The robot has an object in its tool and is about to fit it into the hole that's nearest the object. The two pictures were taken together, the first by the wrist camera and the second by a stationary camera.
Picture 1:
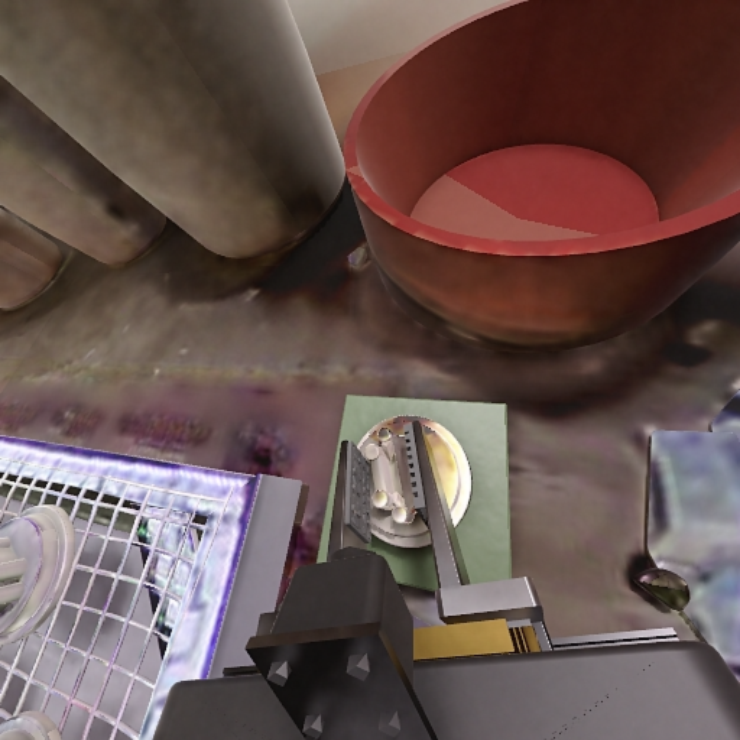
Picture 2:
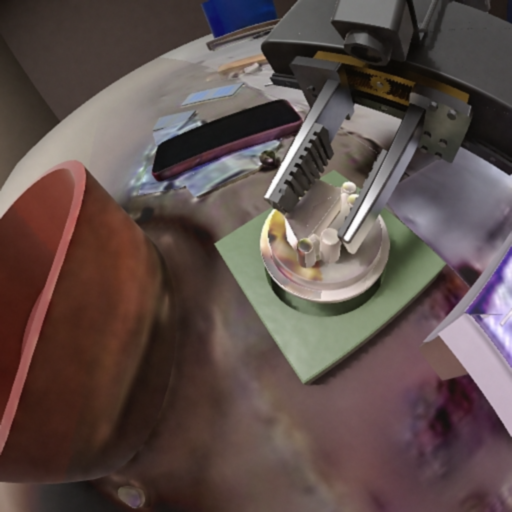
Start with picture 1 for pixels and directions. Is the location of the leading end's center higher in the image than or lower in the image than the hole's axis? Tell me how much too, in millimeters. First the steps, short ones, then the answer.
Leading end at [407, 476], hole at [410, 477]
Gap along the axis ≈ 14.5 mm
Pushed straight in, it lands at [410, 478]
Its miss has a component of 1.8 px toward the bottom of the picture
Scale that way ≈ 1.78 px/mm
Offset = 1.8 / 1.78 = 1.0 mm
Answer: lower, 1.0 mm
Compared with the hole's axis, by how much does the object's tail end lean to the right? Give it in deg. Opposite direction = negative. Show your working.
Leading end at [407, 476]
20 mm back along its center line: [397, 472]
If it were straight, that would be at [401, 473]
The difference has a component of 3.5 px to the left
At about 2.0 px/mm, that's 3.5 / 2.0 = 1.8 mm
Its tail end leans asin(1.8 / 20) = 5° that way, so its leading end points to the right
Answer: -5
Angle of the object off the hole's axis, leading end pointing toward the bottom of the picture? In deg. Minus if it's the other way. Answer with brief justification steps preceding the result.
Leading end at [407, 476]
20 mm back along its center line: [397, 472]
If it were straight, that would be at [401, 473]
The difference has a component of 0.9 px toward the top of the picture
At about 2.13 px/mm, that's 0.9 / 2.13 = 0.4 mm
Its tail end leans asin(0.4 / 20) = 1° that way, so its leading end points toward the bottom of the picture
Answer: +1
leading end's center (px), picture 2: [325, 241]
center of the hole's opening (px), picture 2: [325, 256]
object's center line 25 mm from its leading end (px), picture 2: [325, 212]
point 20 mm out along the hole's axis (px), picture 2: [323, 236]
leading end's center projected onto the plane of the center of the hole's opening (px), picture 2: [325, 255]
